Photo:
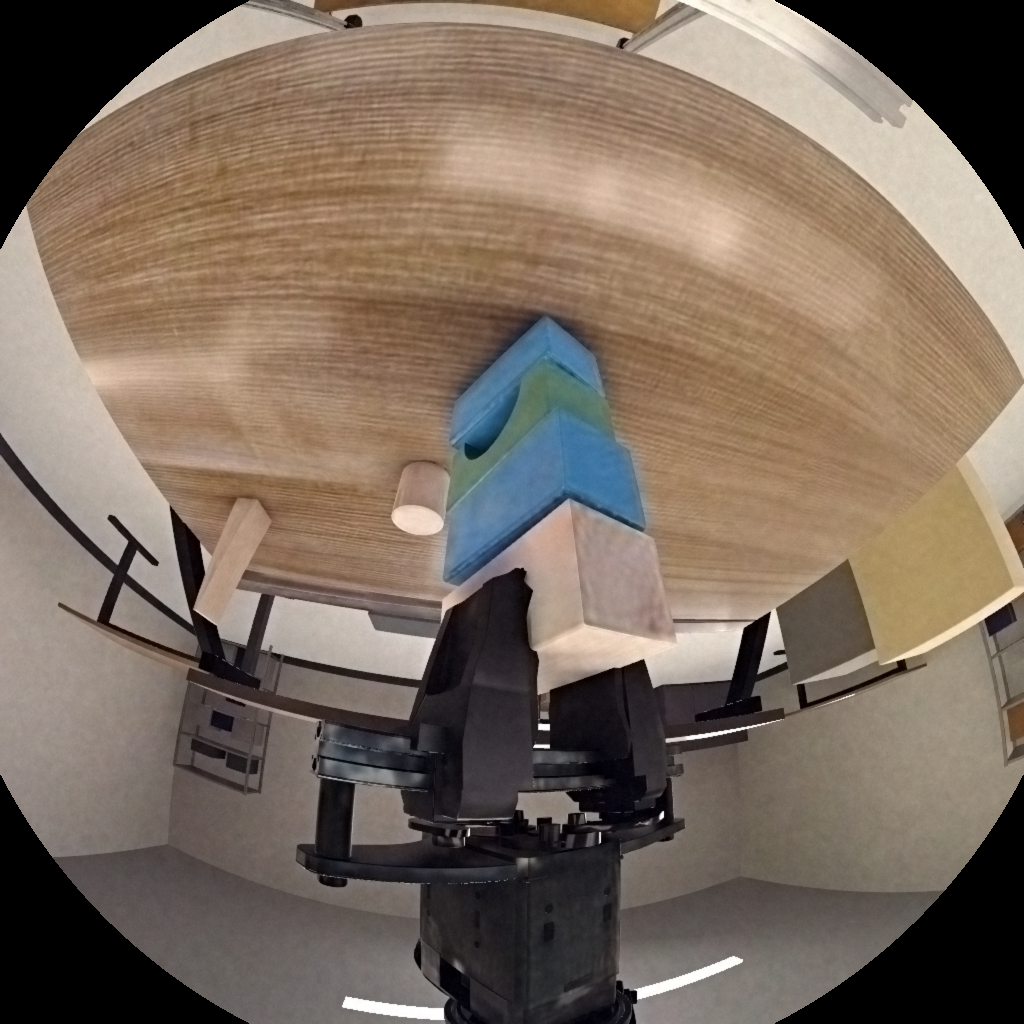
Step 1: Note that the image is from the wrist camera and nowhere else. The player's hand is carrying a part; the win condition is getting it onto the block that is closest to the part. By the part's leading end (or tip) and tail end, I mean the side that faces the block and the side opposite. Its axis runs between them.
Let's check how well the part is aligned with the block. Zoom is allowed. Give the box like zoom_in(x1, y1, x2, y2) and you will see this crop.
zoom_in(390, 410, 820, 840)
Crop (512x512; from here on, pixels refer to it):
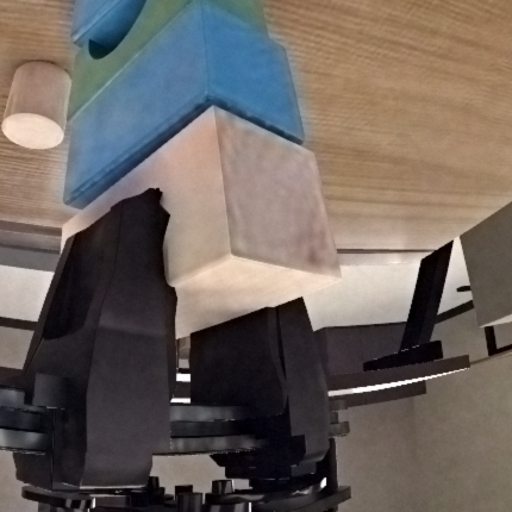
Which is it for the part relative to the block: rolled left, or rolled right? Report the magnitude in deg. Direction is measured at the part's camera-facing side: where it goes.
0 degrees
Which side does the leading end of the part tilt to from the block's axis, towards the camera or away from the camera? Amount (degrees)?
away, 3 degrees
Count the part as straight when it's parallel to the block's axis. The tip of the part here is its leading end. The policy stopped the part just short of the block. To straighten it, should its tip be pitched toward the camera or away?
Its tip should be pitched toward the camera.
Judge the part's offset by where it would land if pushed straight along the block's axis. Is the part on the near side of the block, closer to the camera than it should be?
Yes
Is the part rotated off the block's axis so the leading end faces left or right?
left
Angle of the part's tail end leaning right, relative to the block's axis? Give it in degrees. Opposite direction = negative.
3
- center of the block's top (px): (170, 179)
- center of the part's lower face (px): (175, 193)
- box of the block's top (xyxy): [60, 92, 309, 232]
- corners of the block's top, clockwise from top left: (60, 205), (208, 92), (309, 144), (147, 232)
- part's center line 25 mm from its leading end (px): (180, 295)
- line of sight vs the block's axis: 61 degrees
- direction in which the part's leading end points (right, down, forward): [-0.01, -0.78, 0.62]
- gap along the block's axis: 5 mm
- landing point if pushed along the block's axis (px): (175, 176)
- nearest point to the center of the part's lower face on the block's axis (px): (170, 196)
